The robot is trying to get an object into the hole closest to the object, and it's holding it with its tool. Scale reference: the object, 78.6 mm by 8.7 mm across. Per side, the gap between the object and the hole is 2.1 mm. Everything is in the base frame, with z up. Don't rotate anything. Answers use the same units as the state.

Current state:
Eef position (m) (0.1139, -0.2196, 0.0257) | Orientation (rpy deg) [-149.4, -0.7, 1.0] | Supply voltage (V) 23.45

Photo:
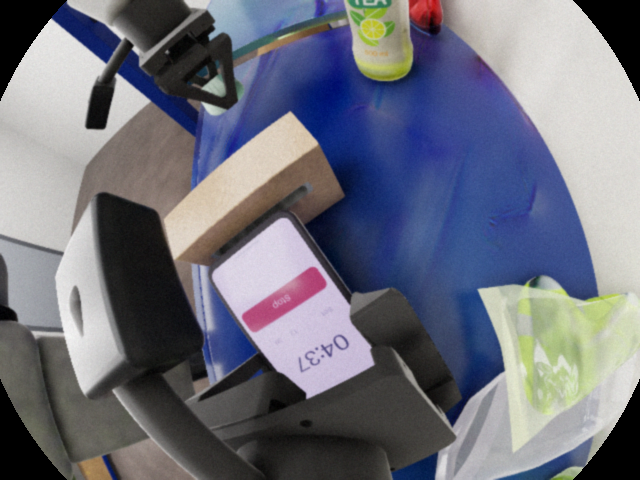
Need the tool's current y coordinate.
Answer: -0.2196 m
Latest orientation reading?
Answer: [-149.4, -0.7, 1.0]
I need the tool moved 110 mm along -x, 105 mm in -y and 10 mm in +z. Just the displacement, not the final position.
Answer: (-0.1100, -0.1050, 0.0100)
